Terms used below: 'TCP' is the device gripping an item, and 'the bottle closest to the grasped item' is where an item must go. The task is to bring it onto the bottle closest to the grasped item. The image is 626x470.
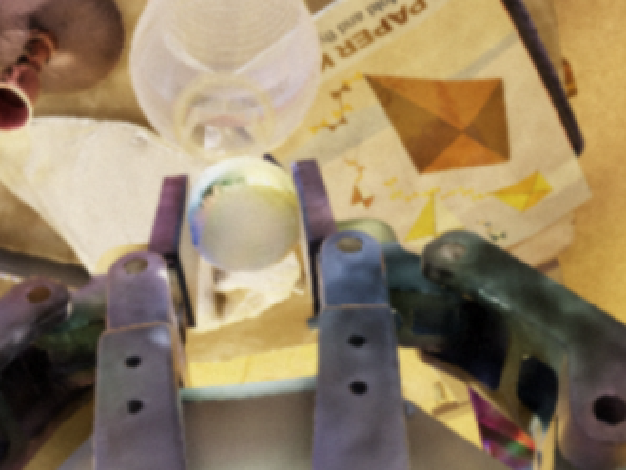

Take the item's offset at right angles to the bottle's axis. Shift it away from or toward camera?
Toward
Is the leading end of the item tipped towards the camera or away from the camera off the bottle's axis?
Away
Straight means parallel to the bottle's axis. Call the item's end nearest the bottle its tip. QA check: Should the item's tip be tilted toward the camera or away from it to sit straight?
The tip should be tilted 11° toward the camera.
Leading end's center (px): (244, 206)
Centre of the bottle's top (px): (224, 146)
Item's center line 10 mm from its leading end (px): (245, 228)
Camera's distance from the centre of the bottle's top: 15.8 cm
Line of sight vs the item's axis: 32 deg
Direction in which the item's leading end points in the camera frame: [0.00, -0.45, 0.89]
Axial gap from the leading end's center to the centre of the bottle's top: 17.1 mm
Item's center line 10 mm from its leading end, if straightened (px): (244, 234)
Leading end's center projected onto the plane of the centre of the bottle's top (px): (243, 165)
